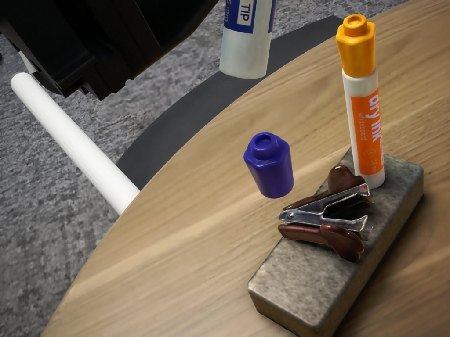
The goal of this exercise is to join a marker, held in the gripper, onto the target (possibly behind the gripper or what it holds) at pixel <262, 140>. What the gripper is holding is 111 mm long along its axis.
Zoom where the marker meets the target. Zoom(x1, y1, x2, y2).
zoom(180, 0, 420, 240)
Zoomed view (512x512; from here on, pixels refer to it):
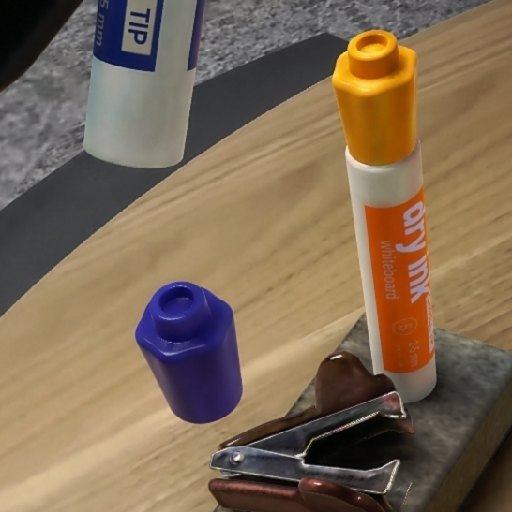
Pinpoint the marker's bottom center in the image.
x=133, y=152
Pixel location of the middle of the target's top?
x=176, y=300
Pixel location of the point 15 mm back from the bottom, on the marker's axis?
x=143, y=66
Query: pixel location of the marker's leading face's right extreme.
x=182, y=156
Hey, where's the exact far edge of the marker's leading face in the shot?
x=122, y=137
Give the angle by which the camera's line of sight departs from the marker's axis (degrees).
73
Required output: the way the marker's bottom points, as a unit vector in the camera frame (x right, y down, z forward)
[-0.11, 0.88, 0.46]
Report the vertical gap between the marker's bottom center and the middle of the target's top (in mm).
30.5
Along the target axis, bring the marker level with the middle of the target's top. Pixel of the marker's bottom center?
x=169, y=272
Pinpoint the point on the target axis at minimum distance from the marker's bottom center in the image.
x=139, y=179
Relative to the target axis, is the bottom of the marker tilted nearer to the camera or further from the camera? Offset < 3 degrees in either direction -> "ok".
nearer
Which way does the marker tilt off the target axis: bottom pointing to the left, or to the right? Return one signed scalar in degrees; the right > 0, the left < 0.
-23
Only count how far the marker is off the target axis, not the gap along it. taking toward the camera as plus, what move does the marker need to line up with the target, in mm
+7.7 mm
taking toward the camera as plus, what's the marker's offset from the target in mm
-7.7 mm
